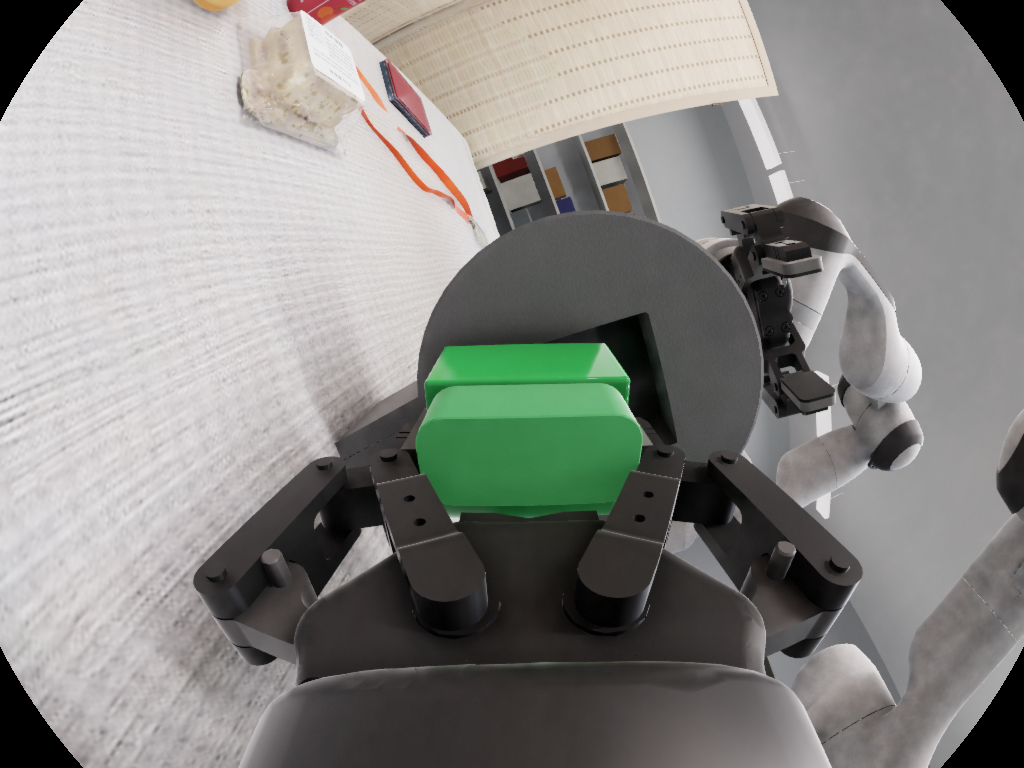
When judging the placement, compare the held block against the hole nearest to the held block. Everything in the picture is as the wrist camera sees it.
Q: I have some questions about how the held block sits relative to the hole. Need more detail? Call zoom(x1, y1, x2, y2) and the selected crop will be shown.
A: zoom(370, 180, 900, 710)
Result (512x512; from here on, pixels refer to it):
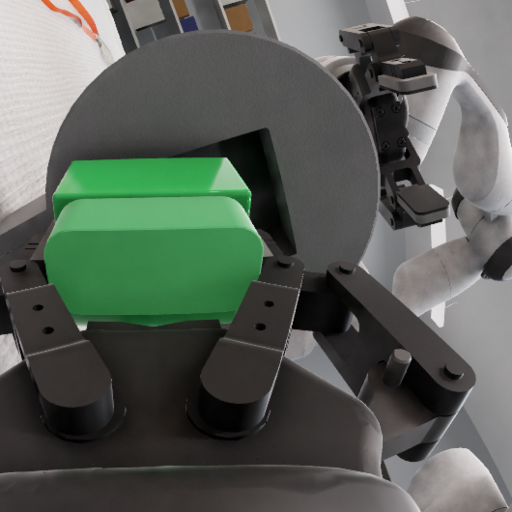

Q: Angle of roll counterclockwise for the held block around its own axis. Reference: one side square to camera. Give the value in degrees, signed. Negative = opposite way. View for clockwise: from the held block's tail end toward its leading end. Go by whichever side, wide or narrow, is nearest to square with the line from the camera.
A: -2

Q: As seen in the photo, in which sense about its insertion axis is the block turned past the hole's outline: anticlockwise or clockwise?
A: clockwise

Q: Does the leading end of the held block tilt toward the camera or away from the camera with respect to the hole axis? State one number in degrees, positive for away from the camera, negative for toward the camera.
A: -2

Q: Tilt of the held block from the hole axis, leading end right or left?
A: left

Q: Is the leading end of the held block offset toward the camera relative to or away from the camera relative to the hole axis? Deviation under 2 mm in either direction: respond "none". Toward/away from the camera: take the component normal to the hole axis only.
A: none

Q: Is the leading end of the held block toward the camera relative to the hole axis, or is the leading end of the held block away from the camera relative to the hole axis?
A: away

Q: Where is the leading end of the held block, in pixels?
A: (151, 230)

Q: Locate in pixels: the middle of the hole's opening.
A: (218, 214)

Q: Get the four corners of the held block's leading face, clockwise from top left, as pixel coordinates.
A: (70, 160), (229, 157), (219, 288), (84, 291)

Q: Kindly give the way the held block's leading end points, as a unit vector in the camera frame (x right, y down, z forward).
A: [0.01, -0.37, 0.93]
